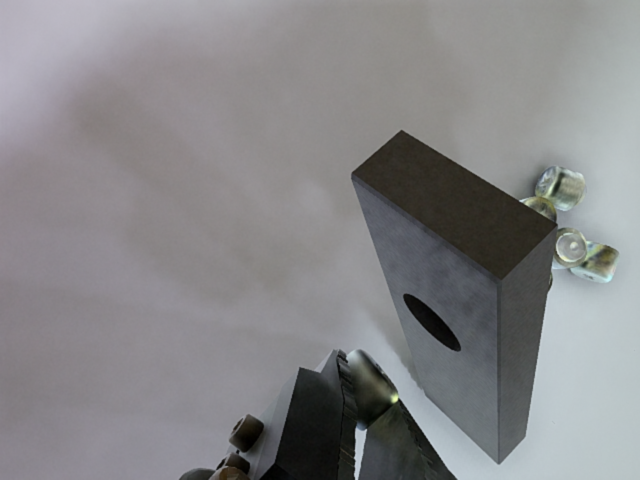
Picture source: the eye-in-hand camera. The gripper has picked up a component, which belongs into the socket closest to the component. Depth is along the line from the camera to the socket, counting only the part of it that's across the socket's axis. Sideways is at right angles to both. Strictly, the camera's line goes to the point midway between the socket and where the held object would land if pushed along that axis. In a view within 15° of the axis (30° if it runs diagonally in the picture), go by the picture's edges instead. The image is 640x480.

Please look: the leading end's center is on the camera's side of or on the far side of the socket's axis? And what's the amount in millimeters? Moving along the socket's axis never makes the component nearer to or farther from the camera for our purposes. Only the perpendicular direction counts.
far side, 3.1 mm
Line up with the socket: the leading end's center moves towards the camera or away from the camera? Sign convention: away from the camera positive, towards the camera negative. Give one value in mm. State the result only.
-3.1
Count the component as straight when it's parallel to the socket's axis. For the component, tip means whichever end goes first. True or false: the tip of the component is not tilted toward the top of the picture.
True
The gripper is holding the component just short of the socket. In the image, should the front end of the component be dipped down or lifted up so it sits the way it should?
up
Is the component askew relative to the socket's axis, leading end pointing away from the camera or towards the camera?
towards
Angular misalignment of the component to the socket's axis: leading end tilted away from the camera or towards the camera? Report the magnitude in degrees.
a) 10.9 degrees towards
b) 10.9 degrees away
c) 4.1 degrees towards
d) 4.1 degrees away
a
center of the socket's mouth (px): (431, 322)
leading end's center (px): (381, 370)
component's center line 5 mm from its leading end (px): (364, 384)
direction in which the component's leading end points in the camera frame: [0.76, -0.65, 0.00]
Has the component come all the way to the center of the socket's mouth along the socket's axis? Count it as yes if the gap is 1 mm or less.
no
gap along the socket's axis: 15.0 mm
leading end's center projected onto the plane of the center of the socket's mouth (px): (428, 324)
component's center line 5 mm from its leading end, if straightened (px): (365, 385)
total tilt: 11.6 degrees
